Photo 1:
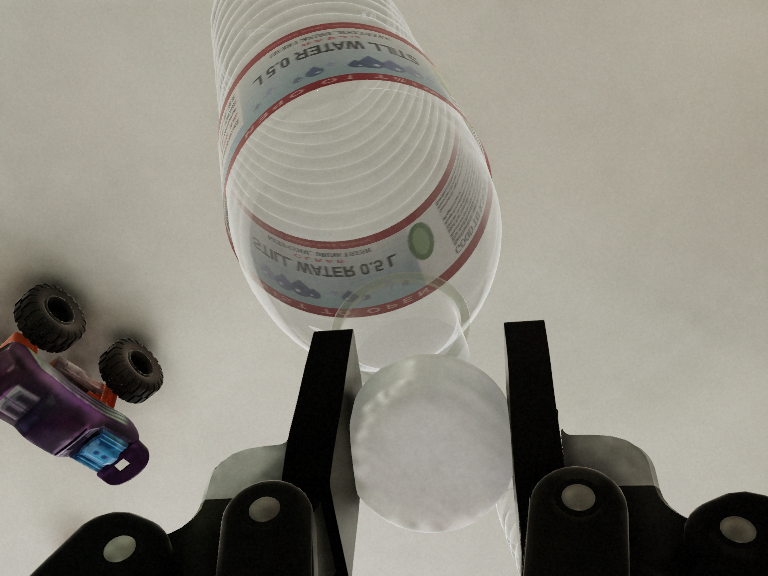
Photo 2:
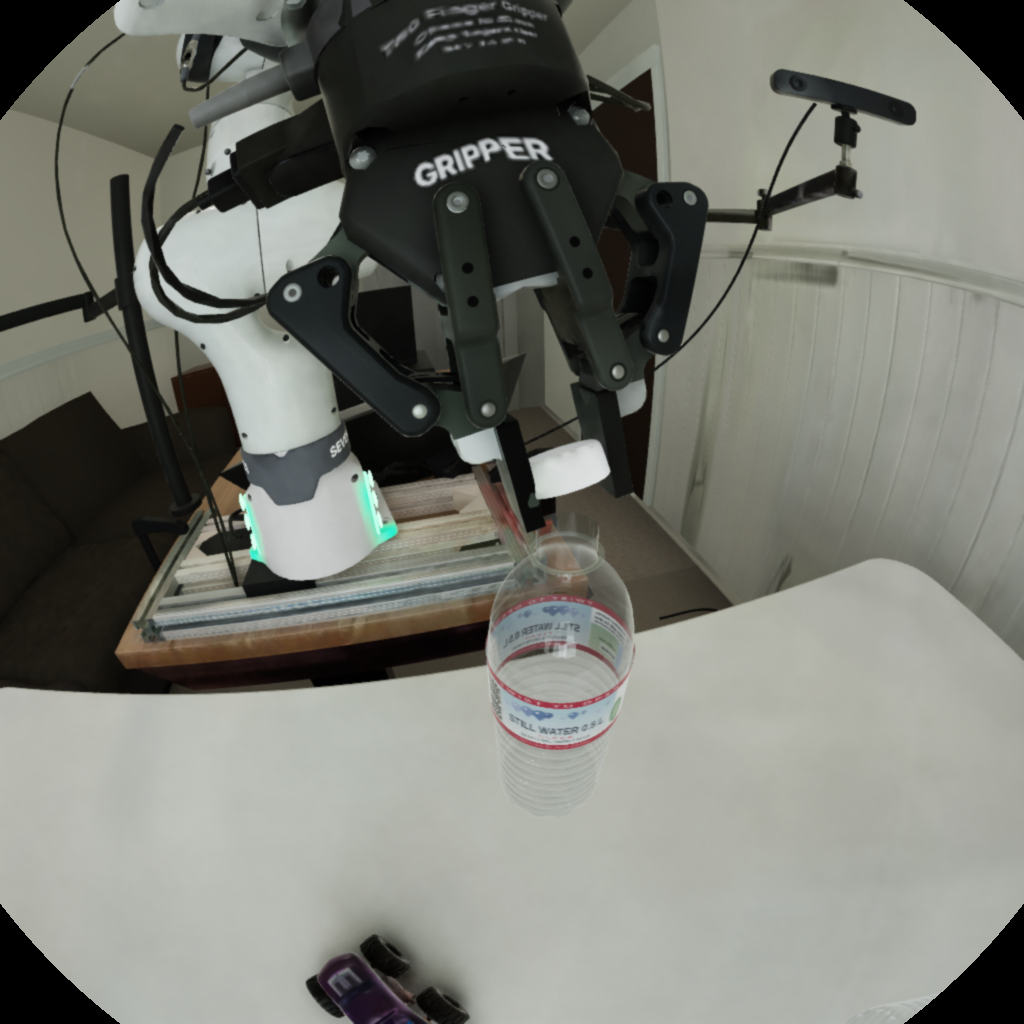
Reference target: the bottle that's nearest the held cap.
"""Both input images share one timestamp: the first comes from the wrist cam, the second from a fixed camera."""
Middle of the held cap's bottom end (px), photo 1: x=431, y=430
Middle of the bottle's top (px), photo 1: x=411, y=365
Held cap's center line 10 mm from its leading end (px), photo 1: x=429, y=456
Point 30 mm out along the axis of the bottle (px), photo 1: x=447, y=483
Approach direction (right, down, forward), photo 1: [-0.17, -0.57, 0.81]
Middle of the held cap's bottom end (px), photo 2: x=569, y=484
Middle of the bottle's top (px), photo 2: x=567, y=527
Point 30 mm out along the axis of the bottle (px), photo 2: x=569, y=447
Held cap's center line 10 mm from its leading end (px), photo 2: x=560, y=455
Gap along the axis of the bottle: 17.1 mm
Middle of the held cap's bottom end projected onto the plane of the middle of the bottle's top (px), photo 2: x=568, y=528
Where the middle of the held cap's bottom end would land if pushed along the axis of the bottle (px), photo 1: x=411, y=367
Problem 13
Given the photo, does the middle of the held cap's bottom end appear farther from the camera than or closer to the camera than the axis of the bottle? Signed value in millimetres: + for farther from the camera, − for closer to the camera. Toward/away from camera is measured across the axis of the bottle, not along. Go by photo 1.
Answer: 0.5
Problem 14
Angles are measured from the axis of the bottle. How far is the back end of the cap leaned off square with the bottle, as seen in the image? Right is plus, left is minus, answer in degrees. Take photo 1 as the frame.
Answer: -9°
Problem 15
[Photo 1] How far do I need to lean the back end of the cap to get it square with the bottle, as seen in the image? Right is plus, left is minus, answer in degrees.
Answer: 9°
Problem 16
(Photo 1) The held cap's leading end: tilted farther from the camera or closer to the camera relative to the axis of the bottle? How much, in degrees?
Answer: Farther, 22 degrees
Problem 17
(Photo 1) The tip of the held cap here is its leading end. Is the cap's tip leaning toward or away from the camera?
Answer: It's leaning away from the camera.
